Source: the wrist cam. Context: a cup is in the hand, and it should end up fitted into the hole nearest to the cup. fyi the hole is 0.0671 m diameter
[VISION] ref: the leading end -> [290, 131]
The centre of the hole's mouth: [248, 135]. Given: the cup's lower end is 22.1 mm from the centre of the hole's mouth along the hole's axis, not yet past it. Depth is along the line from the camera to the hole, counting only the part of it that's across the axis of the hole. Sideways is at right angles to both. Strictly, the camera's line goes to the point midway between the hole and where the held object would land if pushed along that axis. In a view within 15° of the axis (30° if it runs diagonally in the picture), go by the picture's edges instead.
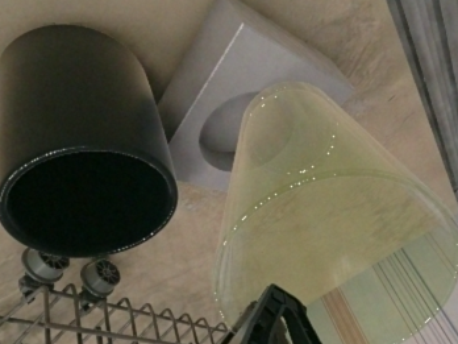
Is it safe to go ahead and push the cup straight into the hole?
No. Swing the cup's tail end 6.2 degrees to the right and 26.2 degrees away from the viewer, pivoting on its leading end. Shift the cup 24.8 mm to the left and 7.0 mm away from the viewer. Then guide it straight in.

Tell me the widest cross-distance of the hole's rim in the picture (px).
101 px

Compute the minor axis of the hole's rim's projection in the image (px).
73 px

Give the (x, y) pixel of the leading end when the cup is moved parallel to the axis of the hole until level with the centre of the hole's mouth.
[277, 109]

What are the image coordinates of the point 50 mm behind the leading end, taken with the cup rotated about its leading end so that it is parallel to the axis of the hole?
[324, 189]

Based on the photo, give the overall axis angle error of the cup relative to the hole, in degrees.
26.9 degrees
